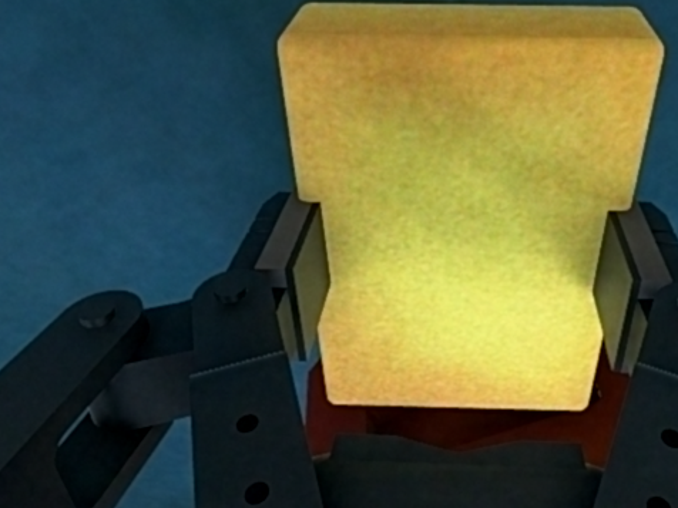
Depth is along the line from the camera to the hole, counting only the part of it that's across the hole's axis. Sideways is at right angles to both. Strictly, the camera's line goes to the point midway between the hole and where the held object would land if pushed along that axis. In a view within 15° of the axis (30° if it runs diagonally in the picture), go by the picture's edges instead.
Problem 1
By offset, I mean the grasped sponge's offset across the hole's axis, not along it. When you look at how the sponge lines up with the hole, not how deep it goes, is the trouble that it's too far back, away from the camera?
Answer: No

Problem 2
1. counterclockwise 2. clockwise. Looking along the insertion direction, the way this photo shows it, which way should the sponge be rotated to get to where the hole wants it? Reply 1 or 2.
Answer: 1

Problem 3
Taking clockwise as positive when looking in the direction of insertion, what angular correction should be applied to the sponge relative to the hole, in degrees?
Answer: -10°

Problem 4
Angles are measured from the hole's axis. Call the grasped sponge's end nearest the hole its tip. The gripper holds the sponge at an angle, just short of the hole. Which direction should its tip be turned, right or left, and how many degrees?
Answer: Right, 19 degrees

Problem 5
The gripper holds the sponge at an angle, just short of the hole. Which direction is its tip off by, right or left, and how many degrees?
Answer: Left, 19 degrees

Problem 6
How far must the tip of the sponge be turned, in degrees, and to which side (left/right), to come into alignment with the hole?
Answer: 19 degrees, right

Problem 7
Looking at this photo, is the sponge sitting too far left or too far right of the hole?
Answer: It's sitting too far left.
